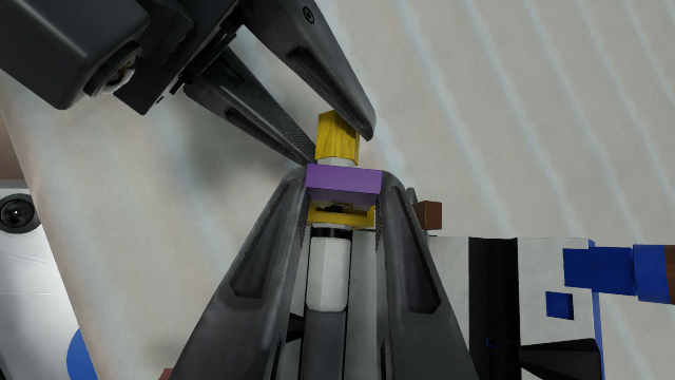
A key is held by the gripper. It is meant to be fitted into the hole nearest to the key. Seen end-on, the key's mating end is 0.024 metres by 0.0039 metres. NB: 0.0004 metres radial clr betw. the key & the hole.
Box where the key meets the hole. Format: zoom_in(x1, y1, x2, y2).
zoom_in(290, 140, 450, 300)
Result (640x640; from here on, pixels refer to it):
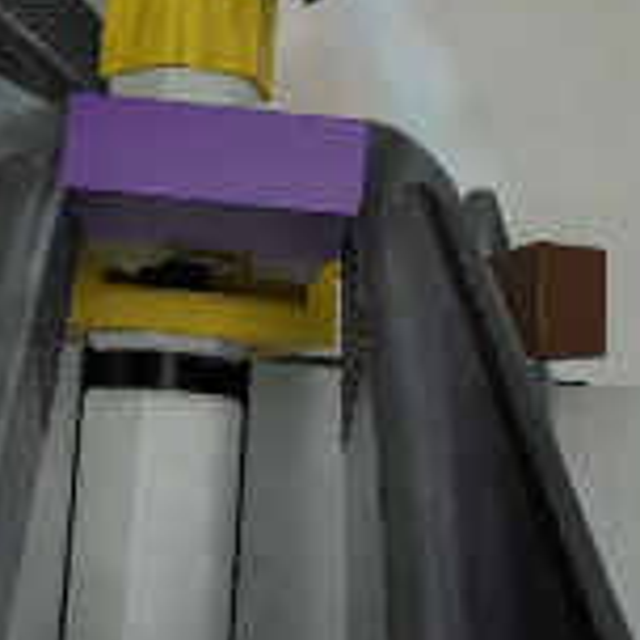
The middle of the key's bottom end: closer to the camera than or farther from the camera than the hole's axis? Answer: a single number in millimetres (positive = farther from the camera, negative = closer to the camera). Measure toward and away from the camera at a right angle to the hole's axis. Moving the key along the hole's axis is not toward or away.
-1.7
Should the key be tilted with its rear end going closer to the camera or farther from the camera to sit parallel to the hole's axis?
Farther
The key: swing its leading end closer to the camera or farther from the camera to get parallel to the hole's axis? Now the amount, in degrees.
Closer, 14.5 degrees
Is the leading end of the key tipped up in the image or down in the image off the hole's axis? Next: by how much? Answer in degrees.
Down, 10.2 degrees
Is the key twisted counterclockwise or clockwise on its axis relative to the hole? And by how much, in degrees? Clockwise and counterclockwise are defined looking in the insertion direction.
Clockwise, 2.2 degrees
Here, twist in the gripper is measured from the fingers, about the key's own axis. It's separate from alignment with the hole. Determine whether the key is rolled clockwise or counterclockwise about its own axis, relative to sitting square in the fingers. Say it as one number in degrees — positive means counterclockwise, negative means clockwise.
-1.3
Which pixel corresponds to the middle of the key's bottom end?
(208, 260)
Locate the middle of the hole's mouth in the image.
(208, 271)
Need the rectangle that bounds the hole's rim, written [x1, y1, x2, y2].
[100, 230, 311, 310]
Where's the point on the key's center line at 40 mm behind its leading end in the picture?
(213, 161)
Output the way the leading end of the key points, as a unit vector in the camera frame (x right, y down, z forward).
[0.00, 0.24, 0.97]
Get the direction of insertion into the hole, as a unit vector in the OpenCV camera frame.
[-0.29, 0.16, 0.94]
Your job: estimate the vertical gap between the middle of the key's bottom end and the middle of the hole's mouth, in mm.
6.0 mm
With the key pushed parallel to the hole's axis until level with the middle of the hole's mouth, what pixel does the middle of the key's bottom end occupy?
(191, 267)
